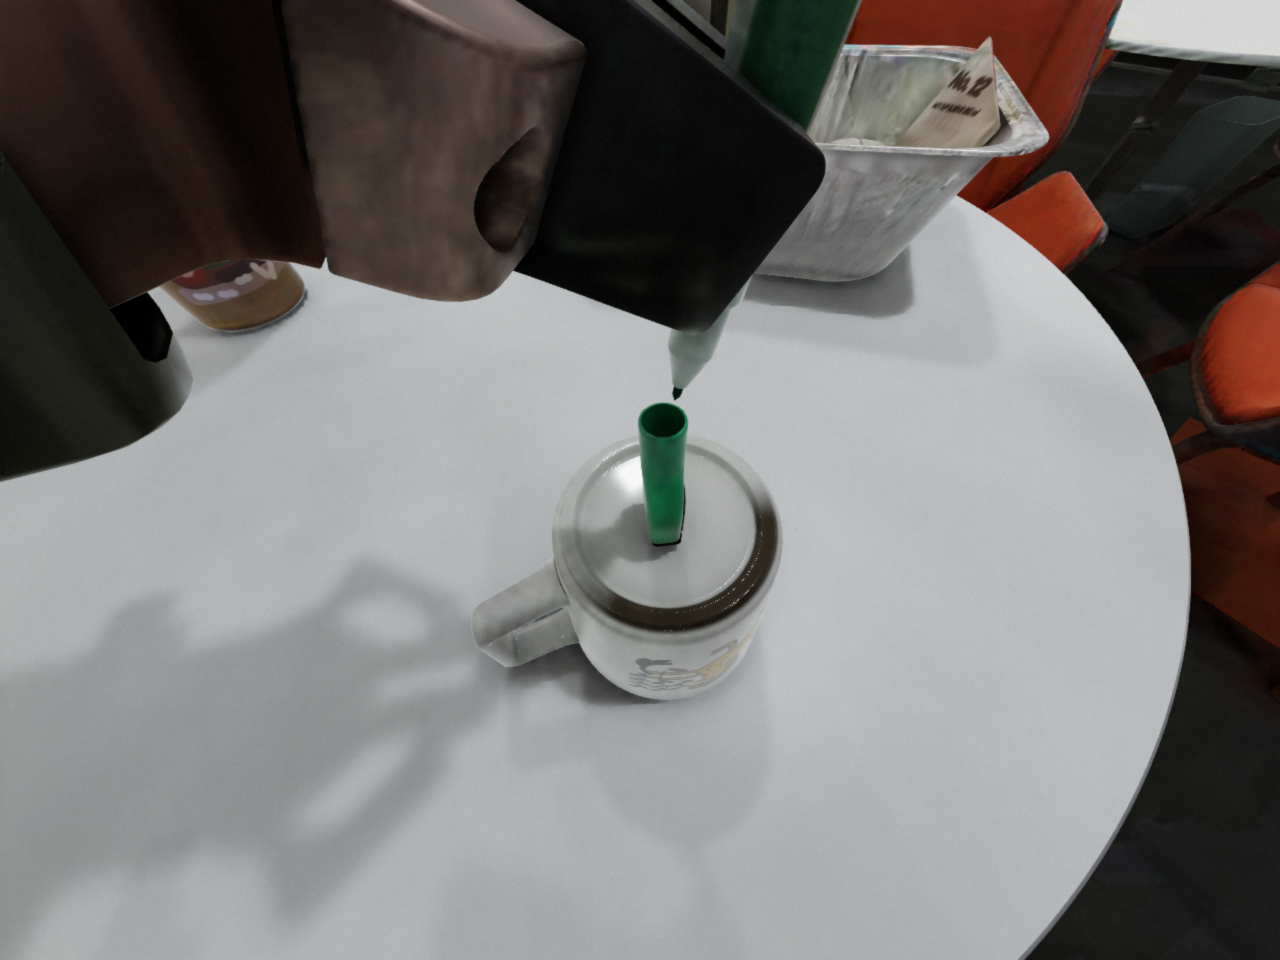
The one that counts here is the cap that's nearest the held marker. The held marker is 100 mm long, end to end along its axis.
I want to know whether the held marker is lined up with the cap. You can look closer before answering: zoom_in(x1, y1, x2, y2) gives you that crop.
zoom_in(600, 310, 750, 460)
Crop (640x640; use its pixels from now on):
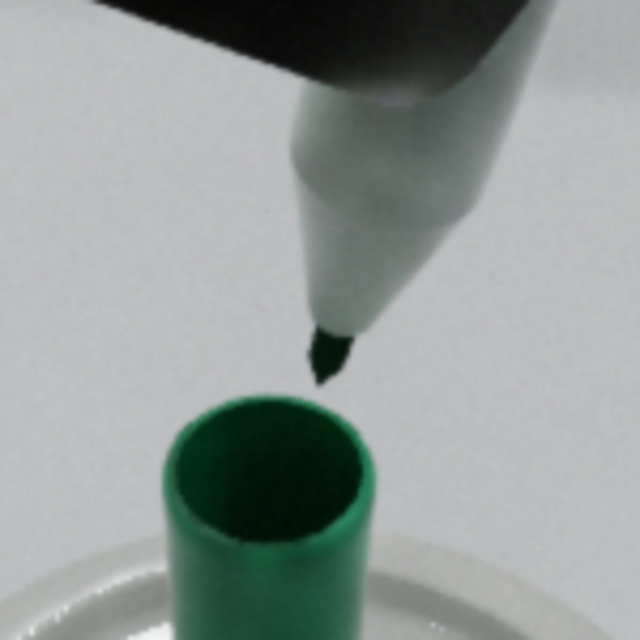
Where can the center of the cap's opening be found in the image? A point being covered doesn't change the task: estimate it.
(268, 470)
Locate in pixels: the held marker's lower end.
(318, 388)
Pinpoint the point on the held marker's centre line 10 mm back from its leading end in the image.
(366, 229)
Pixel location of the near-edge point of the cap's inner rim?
(265, 544)
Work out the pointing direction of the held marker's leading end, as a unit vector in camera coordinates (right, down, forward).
[-0.13, 0.49, 0.86]
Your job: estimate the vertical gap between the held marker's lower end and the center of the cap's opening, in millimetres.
5.4 mm
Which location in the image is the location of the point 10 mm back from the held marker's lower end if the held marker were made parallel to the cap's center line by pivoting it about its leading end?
(326, 220)
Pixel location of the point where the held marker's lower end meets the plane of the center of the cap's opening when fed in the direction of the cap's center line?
(314, 464)
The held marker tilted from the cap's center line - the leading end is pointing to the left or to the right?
Left
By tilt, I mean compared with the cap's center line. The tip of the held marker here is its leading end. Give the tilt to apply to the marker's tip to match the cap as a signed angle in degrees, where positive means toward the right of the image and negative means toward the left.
+10°
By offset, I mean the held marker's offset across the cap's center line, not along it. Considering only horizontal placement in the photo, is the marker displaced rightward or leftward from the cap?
It's displaced rightward.
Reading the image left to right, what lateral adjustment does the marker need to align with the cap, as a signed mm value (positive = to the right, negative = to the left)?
-2.2 mm
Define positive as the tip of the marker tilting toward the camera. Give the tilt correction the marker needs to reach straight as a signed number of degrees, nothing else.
2
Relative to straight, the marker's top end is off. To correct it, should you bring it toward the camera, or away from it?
away
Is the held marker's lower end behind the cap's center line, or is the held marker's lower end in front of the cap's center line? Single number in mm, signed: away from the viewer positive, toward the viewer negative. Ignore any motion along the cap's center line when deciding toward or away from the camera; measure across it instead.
0.4
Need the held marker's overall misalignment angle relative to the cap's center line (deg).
10°
